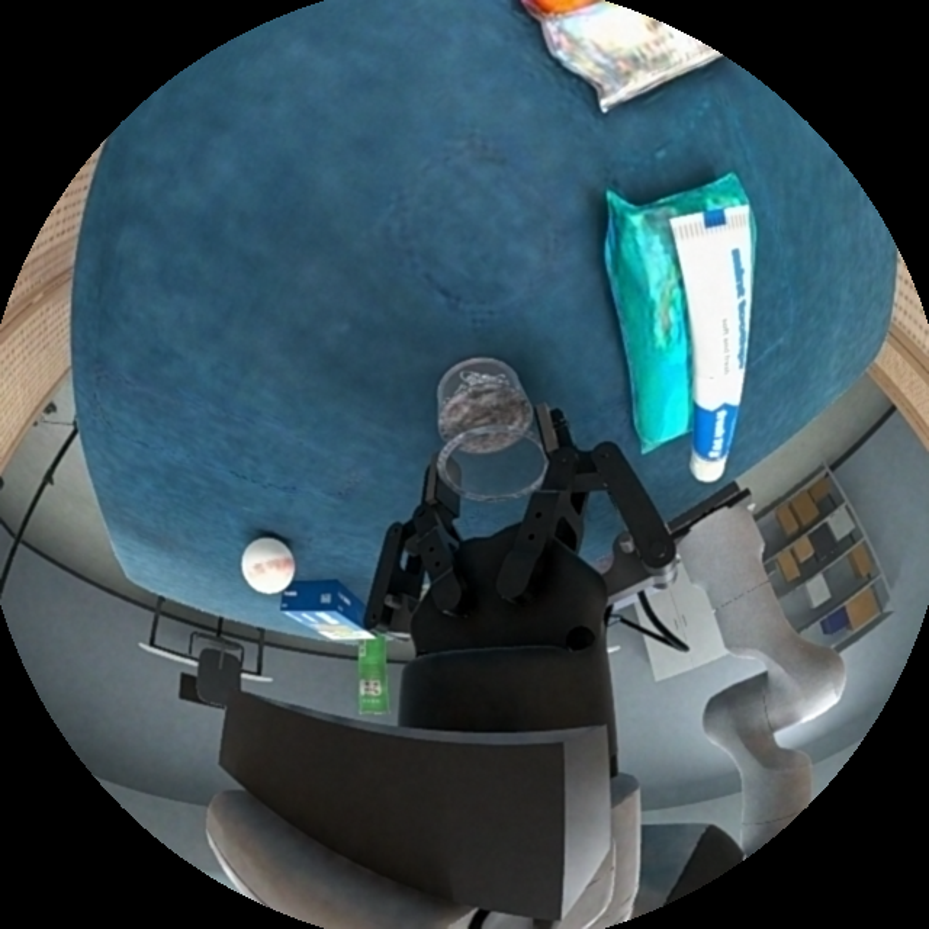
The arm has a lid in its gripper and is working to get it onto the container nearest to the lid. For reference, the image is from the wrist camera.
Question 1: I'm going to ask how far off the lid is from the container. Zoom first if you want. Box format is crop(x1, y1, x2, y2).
crop(390, 340, 610, 560)
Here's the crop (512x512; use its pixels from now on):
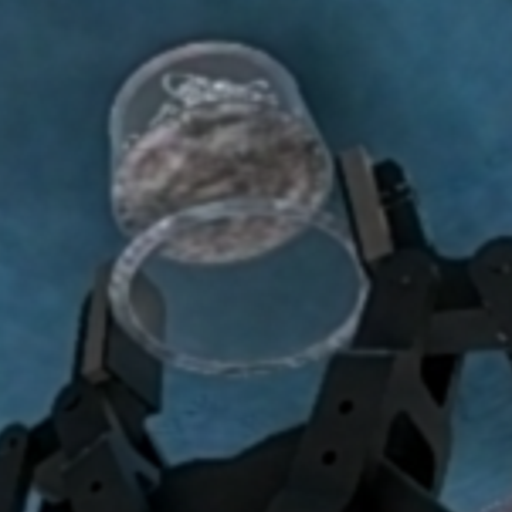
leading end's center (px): (244, 279)
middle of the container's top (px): (222, 189)
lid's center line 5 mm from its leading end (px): (245, 295)
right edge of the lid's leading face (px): (374, 260)
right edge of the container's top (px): (331, 165)
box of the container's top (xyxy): [111, 100, 331, 264]
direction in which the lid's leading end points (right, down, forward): [0.00, -0.76, 0.65]
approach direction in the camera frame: [-0.11, -0.76, 0.64]
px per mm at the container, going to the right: 3.8
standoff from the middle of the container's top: 33.7 mm
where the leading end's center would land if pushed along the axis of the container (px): (221, 181)
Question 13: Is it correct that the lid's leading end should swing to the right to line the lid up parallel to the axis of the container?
no
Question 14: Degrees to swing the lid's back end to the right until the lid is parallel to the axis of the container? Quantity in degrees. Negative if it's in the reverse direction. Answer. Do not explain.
6
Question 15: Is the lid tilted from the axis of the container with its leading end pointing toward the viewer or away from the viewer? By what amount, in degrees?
away, 2 degrees
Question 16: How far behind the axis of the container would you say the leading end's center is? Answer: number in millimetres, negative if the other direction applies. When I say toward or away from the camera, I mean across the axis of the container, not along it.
-3.0
